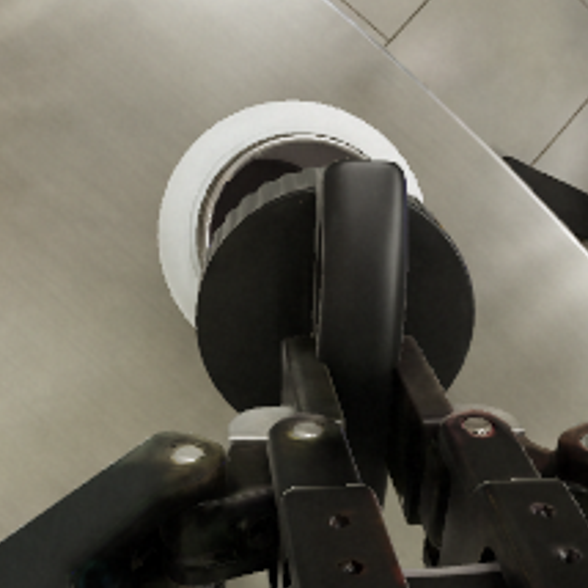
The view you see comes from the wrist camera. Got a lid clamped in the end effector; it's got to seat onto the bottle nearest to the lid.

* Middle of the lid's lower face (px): [330, 295]
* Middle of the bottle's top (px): [305, 238]
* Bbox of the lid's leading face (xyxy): [199, 166, 458, 411]
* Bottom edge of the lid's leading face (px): [322, 412]
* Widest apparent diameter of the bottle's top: 207 px
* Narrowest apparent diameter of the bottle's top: 202 px
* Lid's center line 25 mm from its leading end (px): [339, 332]
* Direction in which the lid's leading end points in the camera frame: [0.11, -0.43, 0.90]
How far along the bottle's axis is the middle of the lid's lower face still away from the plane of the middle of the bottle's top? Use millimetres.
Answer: Can't tell exactly from nearly end-on: about 3 to 28 mm. A look from the side would settle it.
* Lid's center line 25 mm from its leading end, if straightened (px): [343, 304]
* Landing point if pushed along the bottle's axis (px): [320, 289]
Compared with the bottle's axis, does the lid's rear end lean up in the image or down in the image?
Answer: Down
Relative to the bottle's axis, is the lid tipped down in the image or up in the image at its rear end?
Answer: Down
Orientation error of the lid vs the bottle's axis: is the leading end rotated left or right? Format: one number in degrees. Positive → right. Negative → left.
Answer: 2
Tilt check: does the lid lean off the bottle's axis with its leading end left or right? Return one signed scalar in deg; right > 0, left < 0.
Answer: 2
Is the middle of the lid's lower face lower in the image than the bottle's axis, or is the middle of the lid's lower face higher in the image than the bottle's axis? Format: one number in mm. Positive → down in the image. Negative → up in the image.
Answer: 14.5
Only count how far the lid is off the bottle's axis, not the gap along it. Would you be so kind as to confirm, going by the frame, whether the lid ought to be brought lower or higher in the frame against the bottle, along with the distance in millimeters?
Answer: Higher, 14.5 mm
